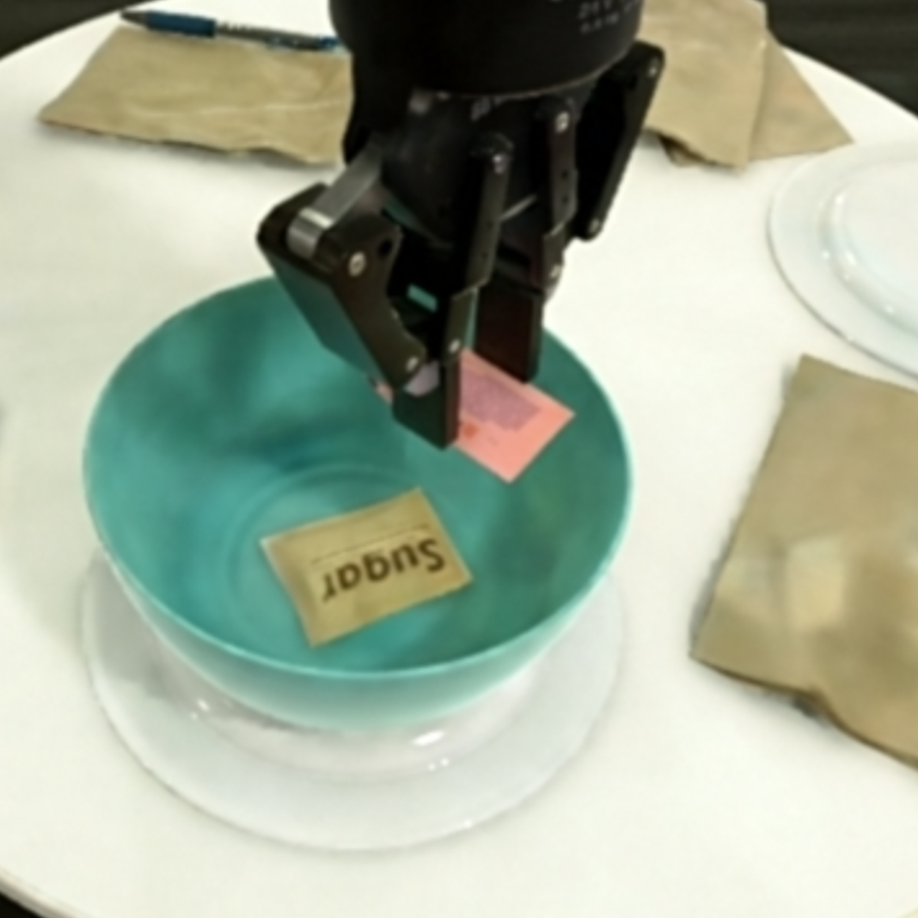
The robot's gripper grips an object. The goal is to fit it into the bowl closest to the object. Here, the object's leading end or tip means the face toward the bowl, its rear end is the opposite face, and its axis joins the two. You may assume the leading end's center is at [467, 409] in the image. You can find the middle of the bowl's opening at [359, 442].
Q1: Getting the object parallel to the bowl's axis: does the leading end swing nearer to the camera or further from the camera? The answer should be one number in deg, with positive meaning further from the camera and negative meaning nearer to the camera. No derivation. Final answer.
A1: 0
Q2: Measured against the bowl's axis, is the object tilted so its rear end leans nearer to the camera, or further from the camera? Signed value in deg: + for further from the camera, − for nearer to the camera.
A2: 0
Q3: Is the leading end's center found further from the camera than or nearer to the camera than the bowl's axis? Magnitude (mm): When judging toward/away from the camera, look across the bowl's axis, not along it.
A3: 8.5 mm further
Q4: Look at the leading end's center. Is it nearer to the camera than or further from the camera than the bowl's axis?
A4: Further
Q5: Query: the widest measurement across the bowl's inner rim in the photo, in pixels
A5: 539
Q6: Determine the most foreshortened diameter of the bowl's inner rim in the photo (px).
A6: 398
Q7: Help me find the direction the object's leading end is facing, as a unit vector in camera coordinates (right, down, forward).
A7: [-0.03, 0.69, 0.72]
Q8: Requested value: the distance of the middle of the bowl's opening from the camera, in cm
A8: 39.6 cm
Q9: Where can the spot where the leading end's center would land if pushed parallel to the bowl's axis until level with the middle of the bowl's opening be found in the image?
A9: [464, 431]
